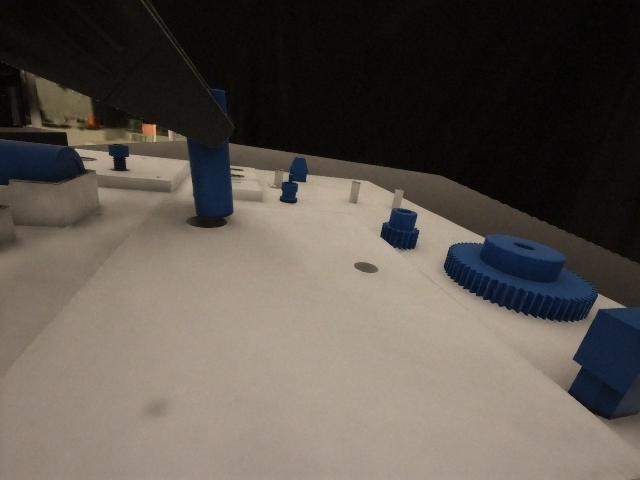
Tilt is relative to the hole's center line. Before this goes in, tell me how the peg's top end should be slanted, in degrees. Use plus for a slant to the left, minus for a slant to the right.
-6°

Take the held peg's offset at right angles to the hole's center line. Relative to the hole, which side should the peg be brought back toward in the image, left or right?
Left

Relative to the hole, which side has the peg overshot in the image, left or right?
Right

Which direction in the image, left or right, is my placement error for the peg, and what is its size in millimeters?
Right, 3.4 mm
